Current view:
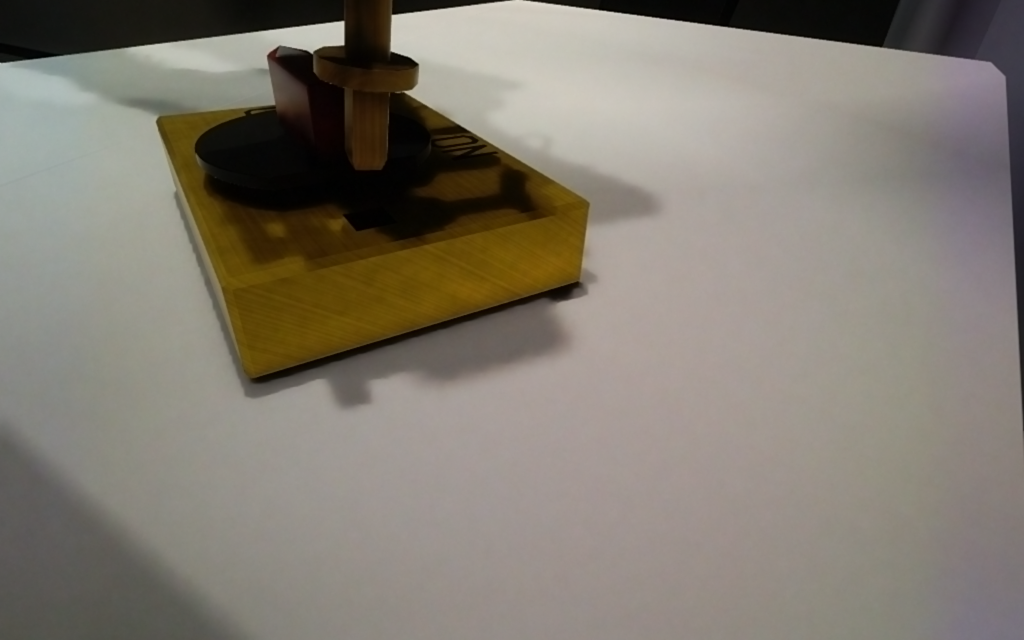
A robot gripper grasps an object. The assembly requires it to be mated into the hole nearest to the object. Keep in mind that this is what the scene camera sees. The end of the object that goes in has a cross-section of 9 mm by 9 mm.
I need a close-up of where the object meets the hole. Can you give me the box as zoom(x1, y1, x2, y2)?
zoom(320, 30, 580, 290)
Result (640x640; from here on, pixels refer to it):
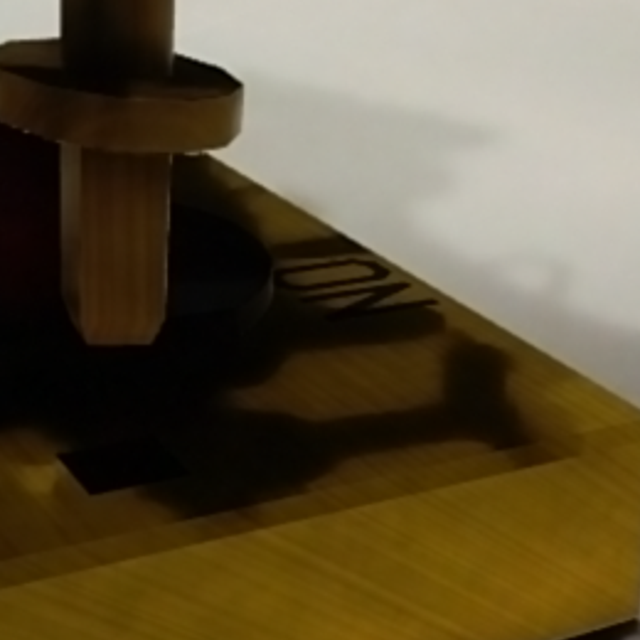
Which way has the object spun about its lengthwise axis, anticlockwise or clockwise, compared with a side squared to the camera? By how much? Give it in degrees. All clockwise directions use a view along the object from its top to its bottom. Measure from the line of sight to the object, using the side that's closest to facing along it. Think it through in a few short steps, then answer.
Across its bottom, its midline runs from (74, 334) to (148, 333)
Square to the camera, that would run from (73, 330) to (150, 336)
So it's rolled about 15° anticlockwise
Answer: Anticlockwise, 15°
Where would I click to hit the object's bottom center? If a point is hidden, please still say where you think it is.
(112, 333)
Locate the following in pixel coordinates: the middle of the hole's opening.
(122, 464)
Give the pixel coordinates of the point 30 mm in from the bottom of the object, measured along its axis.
(117, 33)
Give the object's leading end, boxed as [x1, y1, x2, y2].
[65, 320, 159, 348]
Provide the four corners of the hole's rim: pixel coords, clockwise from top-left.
(61, 455), (149, 438), (184, 473), (93, 492)
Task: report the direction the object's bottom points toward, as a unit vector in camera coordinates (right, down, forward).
[-0.15, 0.82, 0.55]
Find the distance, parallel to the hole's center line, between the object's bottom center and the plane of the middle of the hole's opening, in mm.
15.4 mm
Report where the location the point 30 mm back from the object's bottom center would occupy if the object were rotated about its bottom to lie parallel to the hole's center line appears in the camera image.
(81, 30)
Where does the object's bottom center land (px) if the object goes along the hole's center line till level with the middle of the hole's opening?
(125, 464)
